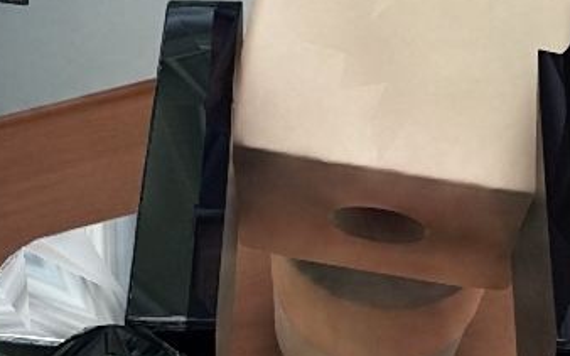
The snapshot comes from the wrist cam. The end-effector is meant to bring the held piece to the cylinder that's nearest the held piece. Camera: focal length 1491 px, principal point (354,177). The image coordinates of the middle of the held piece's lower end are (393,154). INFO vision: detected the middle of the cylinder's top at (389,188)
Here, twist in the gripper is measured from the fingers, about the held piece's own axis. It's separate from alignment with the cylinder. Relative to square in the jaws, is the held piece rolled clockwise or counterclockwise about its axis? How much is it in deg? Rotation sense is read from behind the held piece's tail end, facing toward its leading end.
8° clockwise
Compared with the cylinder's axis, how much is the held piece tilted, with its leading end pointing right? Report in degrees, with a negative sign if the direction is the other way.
0
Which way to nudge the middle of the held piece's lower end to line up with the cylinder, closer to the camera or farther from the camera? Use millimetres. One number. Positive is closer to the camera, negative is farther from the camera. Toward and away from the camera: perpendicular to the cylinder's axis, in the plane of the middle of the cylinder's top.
-0.3
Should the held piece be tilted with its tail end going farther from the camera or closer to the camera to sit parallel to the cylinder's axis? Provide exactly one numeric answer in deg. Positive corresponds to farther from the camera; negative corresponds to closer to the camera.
1
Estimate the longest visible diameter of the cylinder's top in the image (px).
249
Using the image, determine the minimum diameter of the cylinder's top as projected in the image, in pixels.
229
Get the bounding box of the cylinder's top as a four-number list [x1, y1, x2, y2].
[265, 77, 513, 309]
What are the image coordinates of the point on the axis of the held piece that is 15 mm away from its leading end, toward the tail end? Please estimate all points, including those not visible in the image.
(401,98)
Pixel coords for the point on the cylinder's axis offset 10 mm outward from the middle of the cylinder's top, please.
(394,155)
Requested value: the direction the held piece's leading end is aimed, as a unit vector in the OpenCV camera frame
[-0.03, 0.36, 0.93]
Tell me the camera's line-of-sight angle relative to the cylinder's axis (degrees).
22
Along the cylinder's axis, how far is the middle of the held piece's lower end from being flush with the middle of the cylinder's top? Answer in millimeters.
10.7 mm
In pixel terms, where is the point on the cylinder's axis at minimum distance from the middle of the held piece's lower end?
(394,152)
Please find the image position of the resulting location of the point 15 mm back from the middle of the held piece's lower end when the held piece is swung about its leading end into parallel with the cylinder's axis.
(400,96)
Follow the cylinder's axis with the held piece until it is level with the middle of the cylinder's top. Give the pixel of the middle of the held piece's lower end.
(388,190)
